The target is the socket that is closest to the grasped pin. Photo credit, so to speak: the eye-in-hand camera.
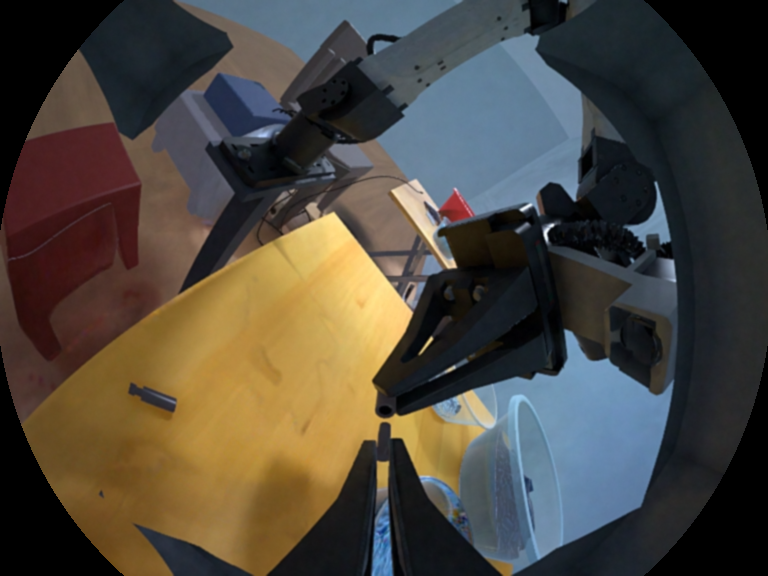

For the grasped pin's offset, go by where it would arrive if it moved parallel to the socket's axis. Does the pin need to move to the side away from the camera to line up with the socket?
No

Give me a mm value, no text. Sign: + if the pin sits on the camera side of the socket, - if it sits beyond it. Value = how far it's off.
-4.3

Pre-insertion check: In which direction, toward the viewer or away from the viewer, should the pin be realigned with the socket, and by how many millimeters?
Toward the viewer, 4.3 mm

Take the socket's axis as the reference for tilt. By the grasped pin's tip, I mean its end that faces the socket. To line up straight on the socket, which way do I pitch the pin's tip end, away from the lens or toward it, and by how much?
Away from the lens, 10°

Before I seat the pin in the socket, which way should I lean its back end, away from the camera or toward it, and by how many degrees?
Toward the camera, by 10 degrees.
